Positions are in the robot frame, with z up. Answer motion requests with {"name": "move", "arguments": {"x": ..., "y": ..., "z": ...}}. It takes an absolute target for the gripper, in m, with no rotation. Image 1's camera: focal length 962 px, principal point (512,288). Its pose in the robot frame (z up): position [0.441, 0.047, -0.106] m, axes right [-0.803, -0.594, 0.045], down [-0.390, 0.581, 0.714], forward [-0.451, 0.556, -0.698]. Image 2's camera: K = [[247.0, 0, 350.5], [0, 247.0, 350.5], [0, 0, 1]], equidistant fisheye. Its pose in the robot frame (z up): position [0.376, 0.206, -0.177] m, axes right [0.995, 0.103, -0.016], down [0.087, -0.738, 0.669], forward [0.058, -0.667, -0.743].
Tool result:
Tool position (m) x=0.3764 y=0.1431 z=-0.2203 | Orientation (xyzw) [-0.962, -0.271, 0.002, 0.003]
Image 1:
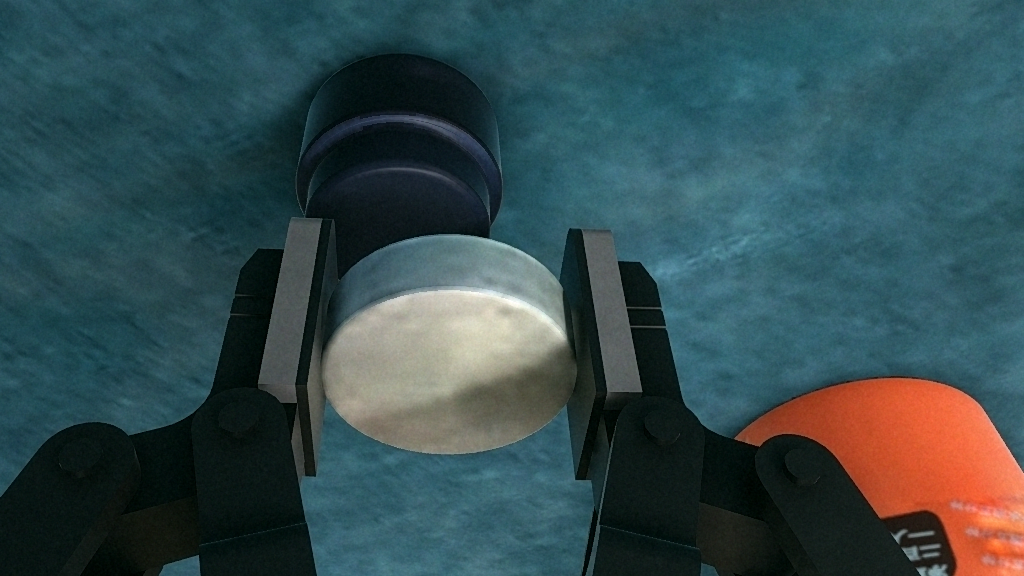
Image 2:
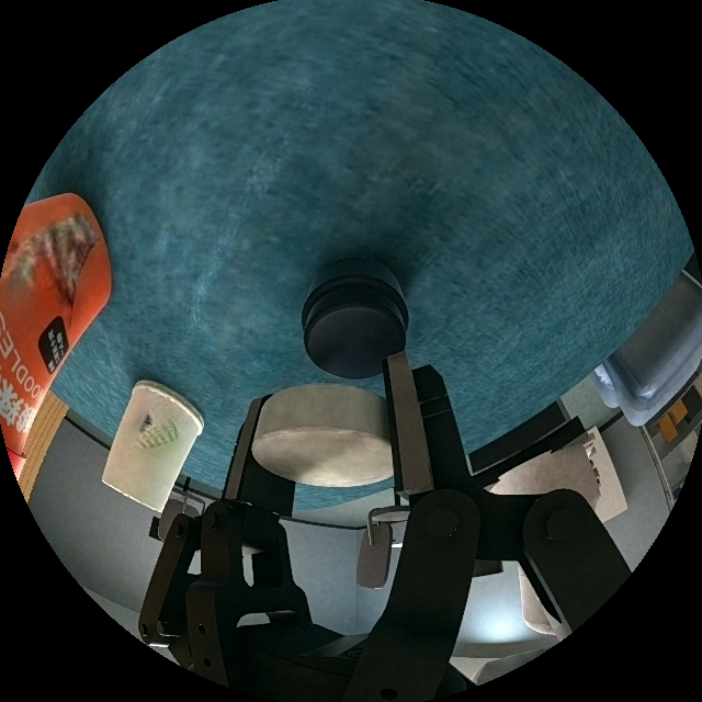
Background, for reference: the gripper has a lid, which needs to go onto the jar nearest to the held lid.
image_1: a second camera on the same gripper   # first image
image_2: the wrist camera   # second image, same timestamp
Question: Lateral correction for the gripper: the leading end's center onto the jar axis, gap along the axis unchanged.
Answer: {"name": "move", "arguments": {"x": 0.3822, "y": 0.1518, "z": -0.2203}}
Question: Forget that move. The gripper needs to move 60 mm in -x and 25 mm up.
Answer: {"name": "move", "arguments": {"x": 0.3164, "y": 0.1431, "z": -0.1953}}
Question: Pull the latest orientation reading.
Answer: [-0.962, -0.271, 0.002, 0.003]
